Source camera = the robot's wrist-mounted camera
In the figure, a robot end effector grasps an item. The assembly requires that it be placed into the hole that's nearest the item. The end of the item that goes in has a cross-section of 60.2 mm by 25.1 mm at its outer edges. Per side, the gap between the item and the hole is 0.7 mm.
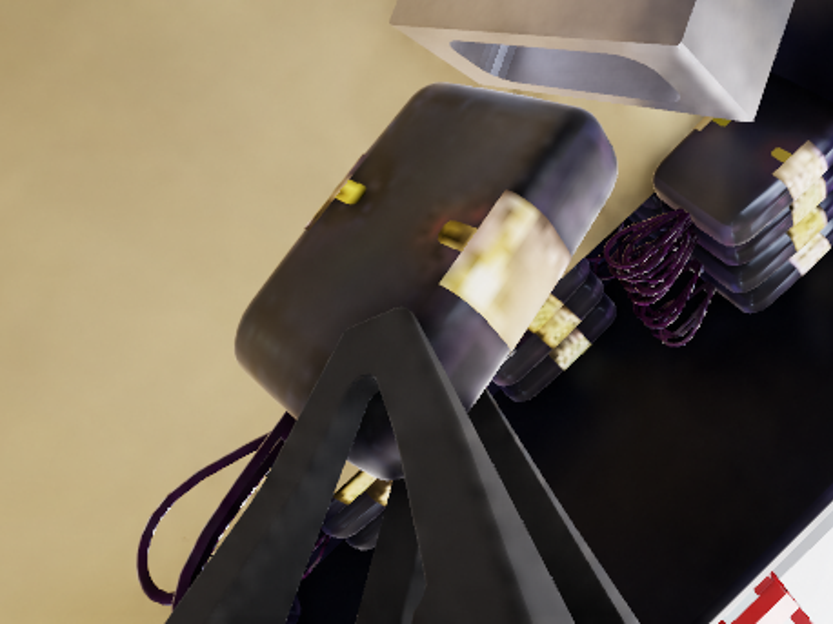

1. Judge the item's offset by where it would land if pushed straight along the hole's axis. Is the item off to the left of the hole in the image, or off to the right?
It's off to the left.

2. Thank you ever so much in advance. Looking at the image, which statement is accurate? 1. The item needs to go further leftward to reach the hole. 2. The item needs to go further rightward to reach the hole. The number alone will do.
2

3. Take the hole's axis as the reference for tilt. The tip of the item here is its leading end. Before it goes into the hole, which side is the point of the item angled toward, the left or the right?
It's angled toward the right.

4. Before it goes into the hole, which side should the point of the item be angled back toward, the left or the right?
It should be angled back toward the left.

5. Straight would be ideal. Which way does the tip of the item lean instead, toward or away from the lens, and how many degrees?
Away from the lens, 13.7°
